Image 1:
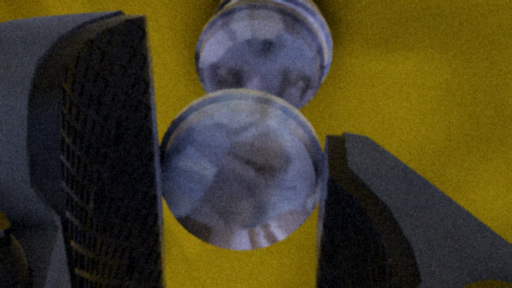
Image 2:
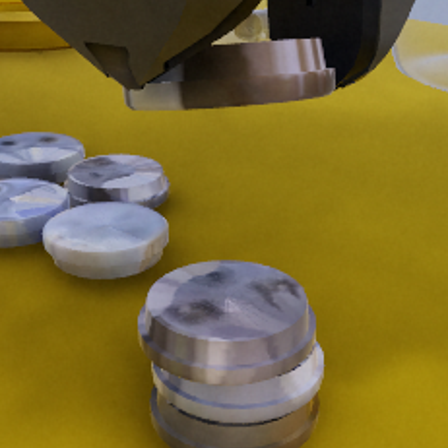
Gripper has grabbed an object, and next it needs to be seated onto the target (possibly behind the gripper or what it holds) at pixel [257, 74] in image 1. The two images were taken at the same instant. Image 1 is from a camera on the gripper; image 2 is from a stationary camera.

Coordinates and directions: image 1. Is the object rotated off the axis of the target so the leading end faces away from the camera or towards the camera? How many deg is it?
14 degrees away
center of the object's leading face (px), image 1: (241, 165)
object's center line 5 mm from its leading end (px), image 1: (239, 179)
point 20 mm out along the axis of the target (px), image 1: (245, 135)
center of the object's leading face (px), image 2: (230, 100)
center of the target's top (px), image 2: (227, 297)
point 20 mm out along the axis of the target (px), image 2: (228, 163)
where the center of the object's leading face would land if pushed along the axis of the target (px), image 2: (229, 296)
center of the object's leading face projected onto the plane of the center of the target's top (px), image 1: (258, 74)
